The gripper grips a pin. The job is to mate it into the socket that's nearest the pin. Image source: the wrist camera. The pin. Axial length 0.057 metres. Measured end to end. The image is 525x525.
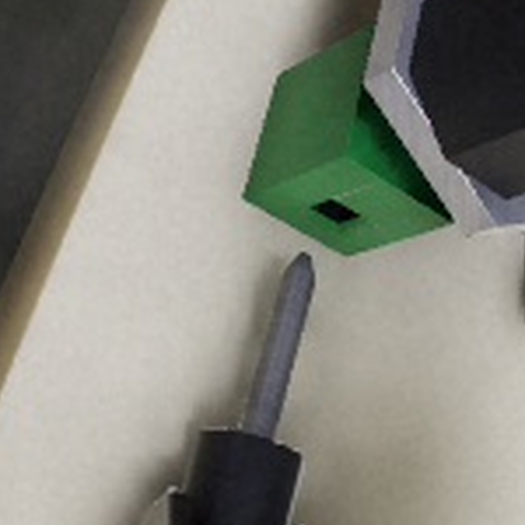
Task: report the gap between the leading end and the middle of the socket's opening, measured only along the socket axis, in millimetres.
9.4 mm

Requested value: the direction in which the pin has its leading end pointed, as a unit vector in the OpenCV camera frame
[0.25, -0.83, 0.49]

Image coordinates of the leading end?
(305, 253)

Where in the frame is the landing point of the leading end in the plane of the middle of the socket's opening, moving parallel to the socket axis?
(319, 198)

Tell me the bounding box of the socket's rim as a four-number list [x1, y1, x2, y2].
[307, 200, 363, 227]

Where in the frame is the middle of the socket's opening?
(335, 214)

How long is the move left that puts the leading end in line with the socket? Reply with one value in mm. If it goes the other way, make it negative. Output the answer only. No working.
-2.8

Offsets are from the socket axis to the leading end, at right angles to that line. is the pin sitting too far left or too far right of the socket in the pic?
too far left

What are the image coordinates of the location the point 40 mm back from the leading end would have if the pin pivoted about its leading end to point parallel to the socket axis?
(233, 520)

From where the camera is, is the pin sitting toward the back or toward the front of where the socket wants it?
front

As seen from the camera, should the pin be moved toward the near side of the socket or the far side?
far

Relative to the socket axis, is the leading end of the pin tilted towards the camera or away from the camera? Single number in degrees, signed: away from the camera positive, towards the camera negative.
-0.8

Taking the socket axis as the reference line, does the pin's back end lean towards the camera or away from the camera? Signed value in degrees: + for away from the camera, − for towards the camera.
0.8

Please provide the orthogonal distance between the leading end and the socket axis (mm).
4.8 mm
